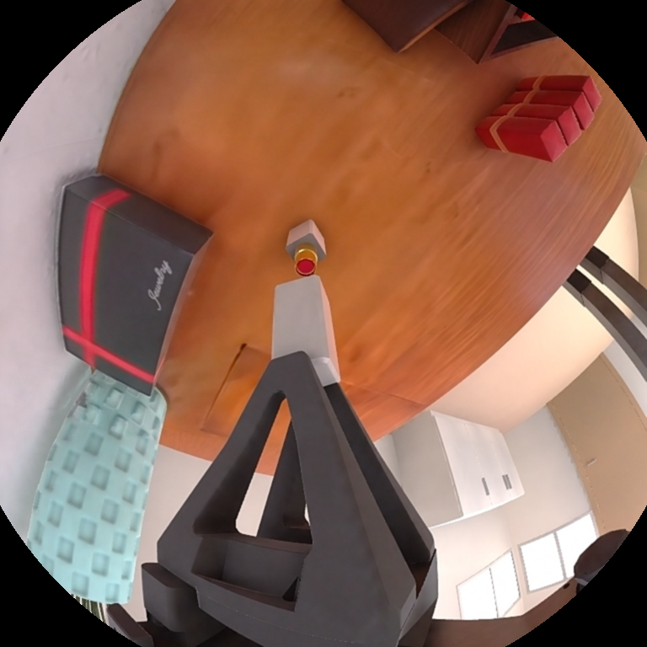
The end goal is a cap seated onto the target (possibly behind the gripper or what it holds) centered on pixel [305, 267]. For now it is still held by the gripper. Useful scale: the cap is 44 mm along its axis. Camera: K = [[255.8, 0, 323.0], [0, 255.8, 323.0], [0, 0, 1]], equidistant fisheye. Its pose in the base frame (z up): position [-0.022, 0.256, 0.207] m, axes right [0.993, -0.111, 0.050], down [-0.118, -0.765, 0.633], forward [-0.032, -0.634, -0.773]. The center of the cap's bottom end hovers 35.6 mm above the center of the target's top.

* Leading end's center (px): (302, 296)
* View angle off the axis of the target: 27°
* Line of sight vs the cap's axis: 44°
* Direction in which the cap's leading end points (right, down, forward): [-0.09, -0.77, 0.64]
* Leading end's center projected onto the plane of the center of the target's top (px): (303, 263)
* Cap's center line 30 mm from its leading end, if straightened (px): (301, 339)

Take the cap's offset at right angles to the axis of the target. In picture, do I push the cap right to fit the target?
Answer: Yes

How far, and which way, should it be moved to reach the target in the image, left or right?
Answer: 1.1 mm right

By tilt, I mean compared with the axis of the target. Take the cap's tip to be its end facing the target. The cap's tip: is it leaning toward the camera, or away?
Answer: toward

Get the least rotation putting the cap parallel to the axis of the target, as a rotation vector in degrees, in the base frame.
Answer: [-11, -1, 0]

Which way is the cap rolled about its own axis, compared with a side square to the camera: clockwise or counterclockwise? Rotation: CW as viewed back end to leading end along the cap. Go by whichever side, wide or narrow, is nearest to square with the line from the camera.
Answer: Counterclockwise

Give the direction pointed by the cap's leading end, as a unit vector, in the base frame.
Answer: [-0.02, 0.19, -0.98]

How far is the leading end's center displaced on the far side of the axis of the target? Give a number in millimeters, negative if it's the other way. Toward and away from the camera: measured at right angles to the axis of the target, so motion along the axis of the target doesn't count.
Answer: -3.0

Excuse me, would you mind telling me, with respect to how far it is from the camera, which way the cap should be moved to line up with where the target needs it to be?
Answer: Farther from the camera

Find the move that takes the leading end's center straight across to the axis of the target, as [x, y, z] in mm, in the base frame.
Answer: [0.6, -3.1, 0.0]

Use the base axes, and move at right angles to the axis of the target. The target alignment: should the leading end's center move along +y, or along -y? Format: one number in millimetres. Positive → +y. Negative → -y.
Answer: -3.1

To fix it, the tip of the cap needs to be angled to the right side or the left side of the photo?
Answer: It needs to be angled to the right side.

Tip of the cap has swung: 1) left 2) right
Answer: 1

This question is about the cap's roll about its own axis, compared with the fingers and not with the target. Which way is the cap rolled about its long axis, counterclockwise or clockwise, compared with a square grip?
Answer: Clockwise
